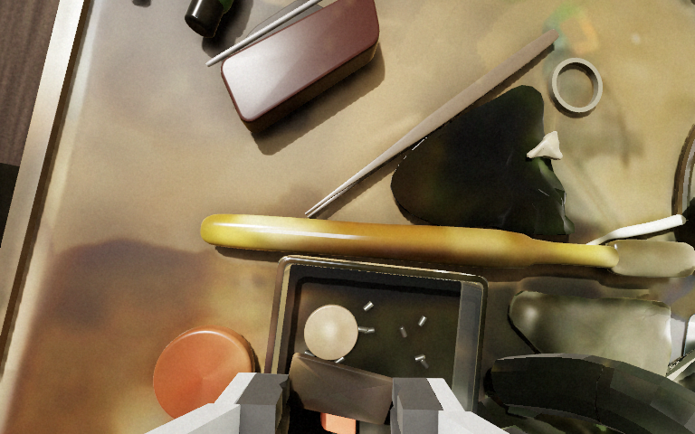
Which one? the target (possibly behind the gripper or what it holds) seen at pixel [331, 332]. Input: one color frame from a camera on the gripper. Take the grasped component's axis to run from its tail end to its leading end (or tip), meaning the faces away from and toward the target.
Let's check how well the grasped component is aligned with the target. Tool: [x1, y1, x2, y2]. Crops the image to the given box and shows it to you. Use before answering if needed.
[230, 224, 440, 434]
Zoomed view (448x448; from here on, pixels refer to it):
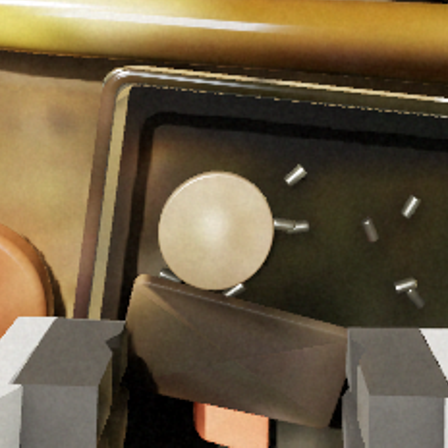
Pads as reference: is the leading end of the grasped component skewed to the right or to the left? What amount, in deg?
Unclear from this view: somewhere between 27° left and 4° right. A closer look or another angle would help.
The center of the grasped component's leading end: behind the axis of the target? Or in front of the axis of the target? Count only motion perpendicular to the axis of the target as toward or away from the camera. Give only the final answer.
Behind
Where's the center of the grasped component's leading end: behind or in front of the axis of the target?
Behind
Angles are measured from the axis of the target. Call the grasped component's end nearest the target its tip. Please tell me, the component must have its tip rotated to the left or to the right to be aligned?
To the left.
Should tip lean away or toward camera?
away
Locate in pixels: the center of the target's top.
(216, 232)
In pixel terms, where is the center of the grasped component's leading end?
(236, 346)
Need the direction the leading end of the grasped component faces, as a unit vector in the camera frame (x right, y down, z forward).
[0.01, -0.16, 0.99]
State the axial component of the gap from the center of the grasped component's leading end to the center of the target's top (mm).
21
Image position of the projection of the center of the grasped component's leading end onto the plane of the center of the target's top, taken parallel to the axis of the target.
(226, 277)
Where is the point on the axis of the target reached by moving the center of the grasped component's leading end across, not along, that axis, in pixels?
(223, 289)
